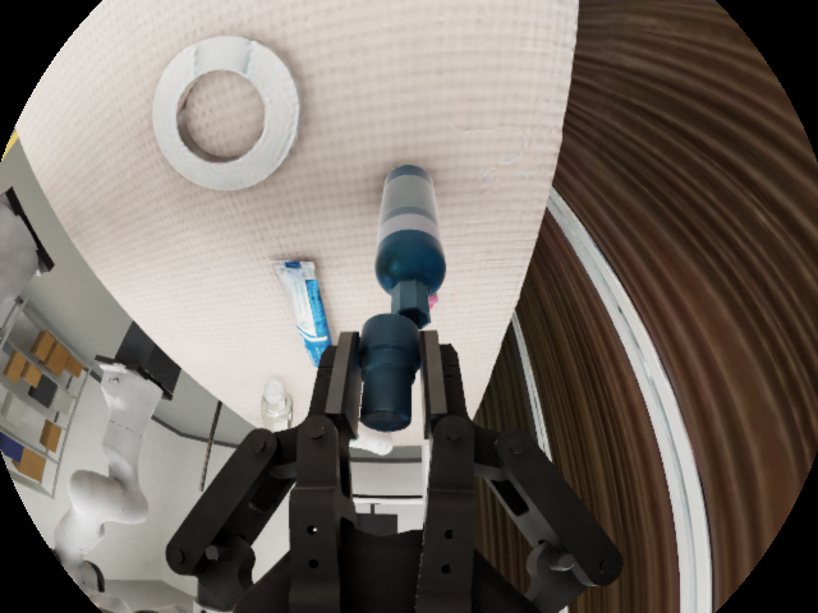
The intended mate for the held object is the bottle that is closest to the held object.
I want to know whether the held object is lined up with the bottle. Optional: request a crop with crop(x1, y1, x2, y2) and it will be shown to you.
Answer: crop(250, 220, 480, 450)
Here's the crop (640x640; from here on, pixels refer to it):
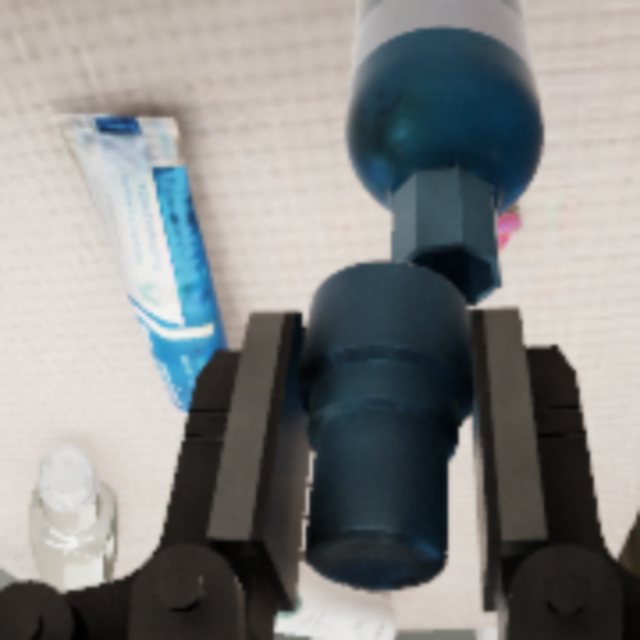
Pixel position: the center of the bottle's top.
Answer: (447, 278)
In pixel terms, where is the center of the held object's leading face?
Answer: (390, 314)
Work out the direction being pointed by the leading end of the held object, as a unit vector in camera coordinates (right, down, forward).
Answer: [-0.02, -0.68, 0.74]
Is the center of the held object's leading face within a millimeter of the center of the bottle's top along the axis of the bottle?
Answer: no
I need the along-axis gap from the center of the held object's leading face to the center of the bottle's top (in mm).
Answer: 12 mm
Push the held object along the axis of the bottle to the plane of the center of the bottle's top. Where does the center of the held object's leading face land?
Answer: (392, 255)
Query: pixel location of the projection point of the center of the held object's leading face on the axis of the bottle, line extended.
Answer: (448, 337)
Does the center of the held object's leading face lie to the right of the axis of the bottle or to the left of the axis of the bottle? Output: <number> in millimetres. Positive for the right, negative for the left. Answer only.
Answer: -9
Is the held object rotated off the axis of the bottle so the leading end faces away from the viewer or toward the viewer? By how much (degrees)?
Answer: away, 7.4°
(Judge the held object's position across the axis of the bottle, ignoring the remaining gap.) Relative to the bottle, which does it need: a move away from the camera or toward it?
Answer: away
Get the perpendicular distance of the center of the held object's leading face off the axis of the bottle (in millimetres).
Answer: 11 mm
